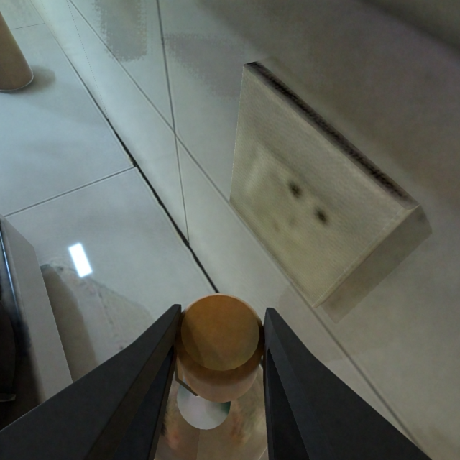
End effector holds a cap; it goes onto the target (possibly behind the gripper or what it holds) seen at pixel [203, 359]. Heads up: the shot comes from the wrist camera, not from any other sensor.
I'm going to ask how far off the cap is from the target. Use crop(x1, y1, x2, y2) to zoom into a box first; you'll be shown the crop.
crop(140, 260, 310, 430)
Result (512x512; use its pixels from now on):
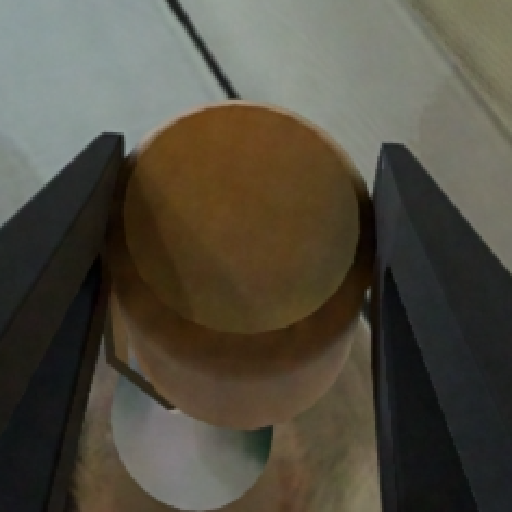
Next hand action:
Tilt the cap's rear end 13° toward the bottom of the picture, pivoting on its leading end. Move the cap 7.4 mm to the left. Then slide it straight on.
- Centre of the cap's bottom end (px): (240, 297)
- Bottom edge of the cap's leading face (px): (240, 432)
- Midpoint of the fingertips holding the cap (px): (248, 175)
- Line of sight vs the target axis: 7°
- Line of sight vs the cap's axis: 20°
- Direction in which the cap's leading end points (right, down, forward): [-0.09, 0.70, 0.71]
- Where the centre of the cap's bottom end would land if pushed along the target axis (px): (239, 301)
